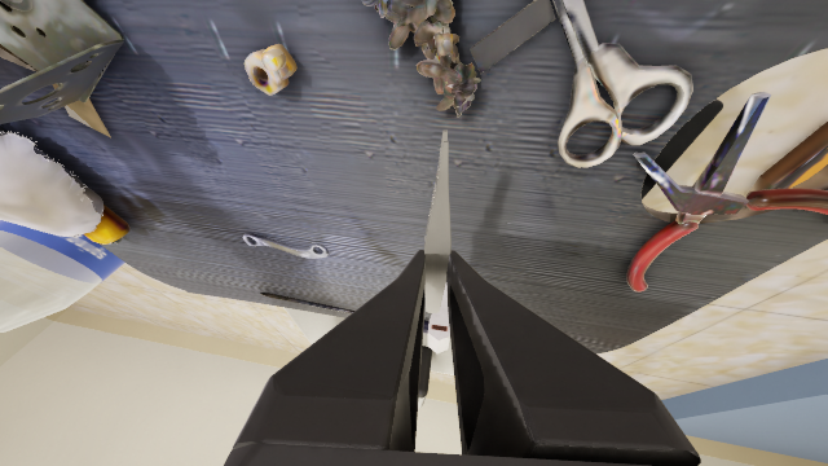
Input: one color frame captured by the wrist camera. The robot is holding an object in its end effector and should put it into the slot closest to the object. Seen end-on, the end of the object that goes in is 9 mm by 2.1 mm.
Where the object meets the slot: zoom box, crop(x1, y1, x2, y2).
crop(360, 250, 490, 380)
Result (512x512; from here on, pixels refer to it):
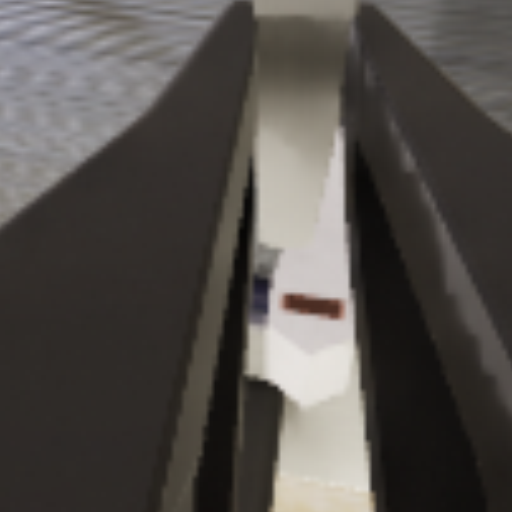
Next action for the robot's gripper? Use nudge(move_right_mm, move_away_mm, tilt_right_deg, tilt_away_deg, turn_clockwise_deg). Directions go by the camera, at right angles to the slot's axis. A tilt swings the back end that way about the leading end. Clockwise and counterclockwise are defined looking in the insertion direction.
nudge(5.1, 3.0, -1, 5, 7)
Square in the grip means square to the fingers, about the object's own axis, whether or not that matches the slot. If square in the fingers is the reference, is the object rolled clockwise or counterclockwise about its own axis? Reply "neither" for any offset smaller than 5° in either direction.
neither
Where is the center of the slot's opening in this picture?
(313, 305)
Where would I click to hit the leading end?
(286, 242)
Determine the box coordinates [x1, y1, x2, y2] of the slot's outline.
[284, 293, 342, 318]
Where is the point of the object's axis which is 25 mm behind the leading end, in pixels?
(291, 173)
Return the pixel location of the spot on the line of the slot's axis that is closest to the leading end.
(320, 227)
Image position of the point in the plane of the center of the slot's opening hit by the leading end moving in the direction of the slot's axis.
(283, 319)
